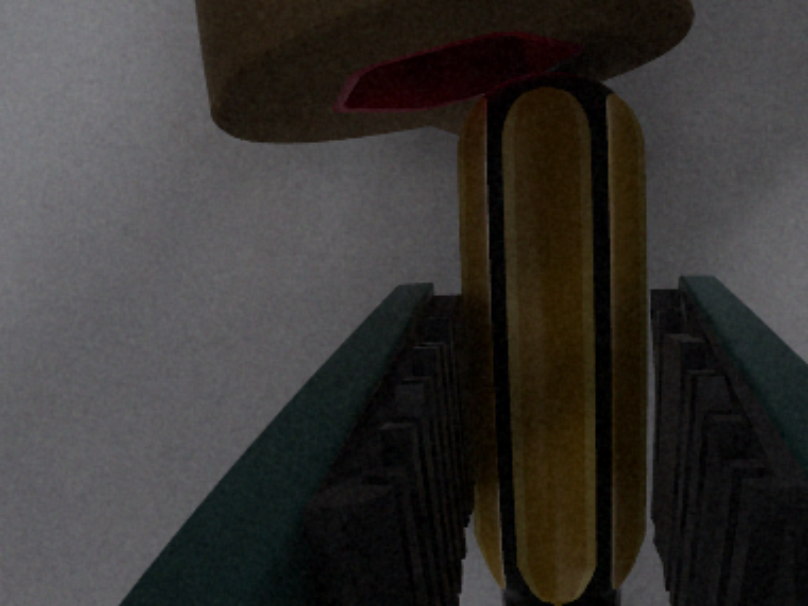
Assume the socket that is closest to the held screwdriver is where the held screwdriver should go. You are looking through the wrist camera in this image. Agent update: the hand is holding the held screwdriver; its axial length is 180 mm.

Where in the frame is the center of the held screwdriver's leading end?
(549, 77)

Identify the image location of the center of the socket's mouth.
(455, 77)

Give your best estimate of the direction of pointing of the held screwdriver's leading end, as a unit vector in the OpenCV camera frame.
[-0.02, -0.97, -0.22]

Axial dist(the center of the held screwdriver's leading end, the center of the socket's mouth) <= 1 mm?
Yes

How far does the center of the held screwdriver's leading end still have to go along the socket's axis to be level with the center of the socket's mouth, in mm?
1 mm

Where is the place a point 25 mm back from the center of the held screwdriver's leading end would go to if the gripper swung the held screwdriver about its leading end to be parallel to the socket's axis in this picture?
(594, 292)

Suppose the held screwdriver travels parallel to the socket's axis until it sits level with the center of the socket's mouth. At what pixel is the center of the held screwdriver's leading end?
(548, 71)

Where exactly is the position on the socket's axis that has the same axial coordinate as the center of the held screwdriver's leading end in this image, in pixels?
(456, 82)

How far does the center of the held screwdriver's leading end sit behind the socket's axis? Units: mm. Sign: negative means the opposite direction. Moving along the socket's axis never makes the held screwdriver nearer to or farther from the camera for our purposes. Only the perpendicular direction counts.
+6

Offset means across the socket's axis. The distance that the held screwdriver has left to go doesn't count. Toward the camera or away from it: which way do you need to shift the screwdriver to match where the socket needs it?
Toward

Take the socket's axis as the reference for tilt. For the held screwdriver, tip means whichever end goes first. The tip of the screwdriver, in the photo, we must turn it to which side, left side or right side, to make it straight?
left

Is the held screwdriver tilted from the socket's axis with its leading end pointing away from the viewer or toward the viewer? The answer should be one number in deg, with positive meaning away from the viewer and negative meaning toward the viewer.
+0.8

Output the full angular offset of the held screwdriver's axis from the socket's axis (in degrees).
10.3 degrees
